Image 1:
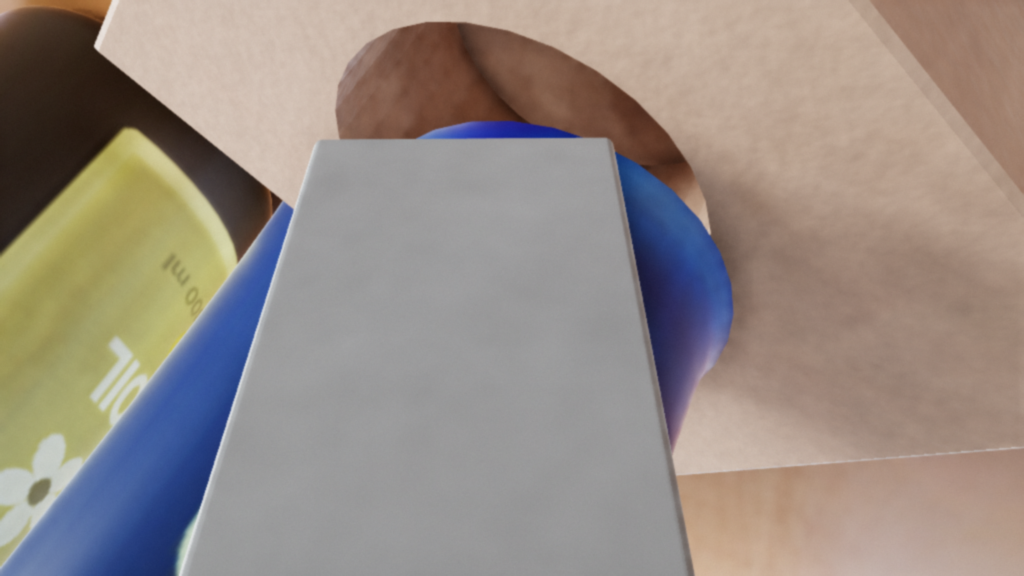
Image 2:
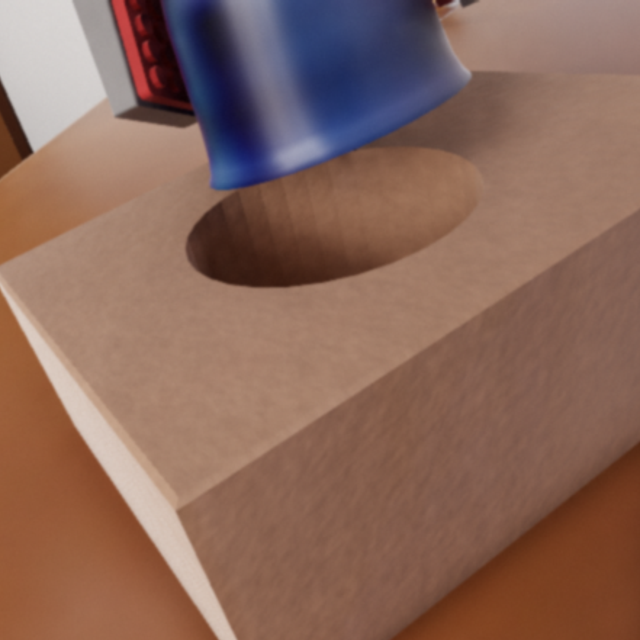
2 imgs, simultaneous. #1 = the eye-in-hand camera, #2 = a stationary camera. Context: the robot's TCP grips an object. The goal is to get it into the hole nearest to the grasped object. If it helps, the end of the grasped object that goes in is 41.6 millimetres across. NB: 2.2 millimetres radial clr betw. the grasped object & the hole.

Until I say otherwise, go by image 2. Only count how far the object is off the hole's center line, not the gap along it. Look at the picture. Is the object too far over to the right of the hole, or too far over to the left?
right

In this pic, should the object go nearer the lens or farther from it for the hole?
Nearer

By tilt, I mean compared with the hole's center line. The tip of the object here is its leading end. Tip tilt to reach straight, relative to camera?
8° away from the camera.

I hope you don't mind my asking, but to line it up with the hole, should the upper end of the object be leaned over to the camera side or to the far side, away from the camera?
Camera side

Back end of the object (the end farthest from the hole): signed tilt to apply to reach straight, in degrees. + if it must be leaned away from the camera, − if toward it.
-8°

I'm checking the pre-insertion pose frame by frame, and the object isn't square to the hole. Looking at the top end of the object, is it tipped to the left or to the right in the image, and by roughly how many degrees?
To the left, about 8°

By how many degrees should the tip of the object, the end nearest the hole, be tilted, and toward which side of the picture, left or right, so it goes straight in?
8° to the left
